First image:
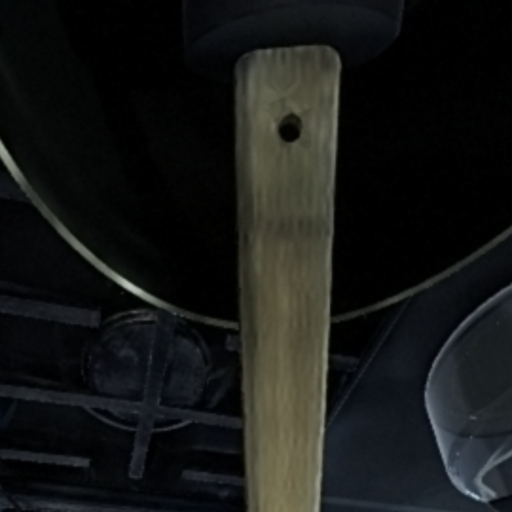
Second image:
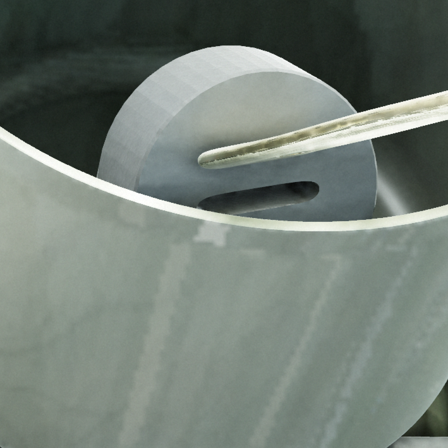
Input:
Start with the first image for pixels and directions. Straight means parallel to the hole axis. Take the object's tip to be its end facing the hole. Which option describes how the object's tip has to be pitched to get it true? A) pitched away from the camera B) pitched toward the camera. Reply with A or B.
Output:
B
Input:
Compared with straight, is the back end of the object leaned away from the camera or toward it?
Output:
Toward the camera
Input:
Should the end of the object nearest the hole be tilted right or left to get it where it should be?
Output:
right
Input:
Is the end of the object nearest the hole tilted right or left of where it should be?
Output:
left
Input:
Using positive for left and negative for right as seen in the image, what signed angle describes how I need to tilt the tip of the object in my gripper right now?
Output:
-5°
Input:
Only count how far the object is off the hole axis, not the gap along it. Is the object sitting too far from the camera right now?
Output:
No
